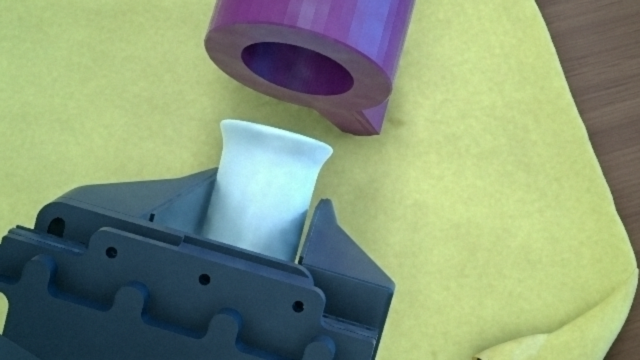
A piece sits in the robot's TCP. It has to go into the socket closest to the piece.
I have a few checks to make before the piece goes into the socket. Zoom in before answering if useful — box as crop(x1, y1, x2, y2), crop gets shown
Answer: crop(130, 0, 440, 310)
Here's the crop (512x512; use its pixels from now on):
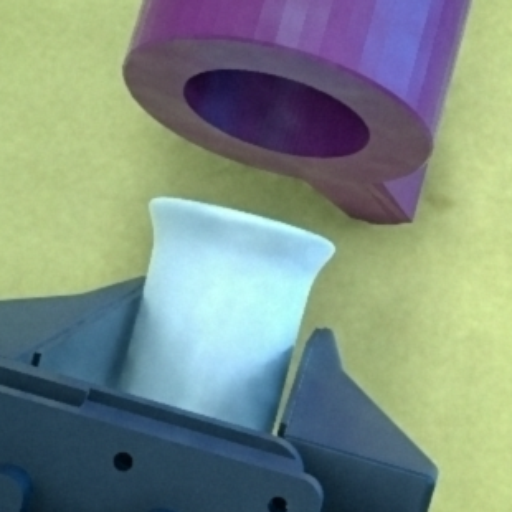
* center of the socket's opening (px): [276, 114]
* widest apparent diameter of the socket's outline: 193 px
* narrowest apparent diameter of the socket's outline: 74 px
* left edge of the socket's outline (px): [183, 88]
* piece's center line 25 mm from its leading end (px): [204, 375]
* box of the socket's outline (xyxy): [183, 69, 369, 157]
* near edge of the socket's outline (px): [286, 78]
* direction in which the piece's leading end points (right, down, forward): [0.24, -0.97, 0.07]
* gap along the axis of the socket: 18.5 mm
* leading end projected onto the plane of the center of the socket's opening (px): [273, 115]
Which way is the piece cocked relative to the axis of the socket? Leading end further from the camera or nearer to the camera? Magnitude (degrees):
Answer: nearer, 14.9°
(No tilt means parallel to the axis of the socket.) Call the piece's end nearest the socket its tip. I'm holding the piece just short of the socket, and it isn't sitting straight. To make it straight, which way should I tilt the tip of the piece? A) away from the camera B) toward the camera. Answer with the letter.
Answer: A
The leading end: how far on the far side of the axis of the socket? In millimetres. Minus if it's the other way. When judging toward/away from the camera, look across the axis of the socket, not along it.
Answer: 0.4
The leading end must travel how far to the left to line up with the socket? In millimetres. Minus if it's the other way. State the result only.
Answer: -0.3
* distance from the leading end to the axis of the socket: 0.5 mm
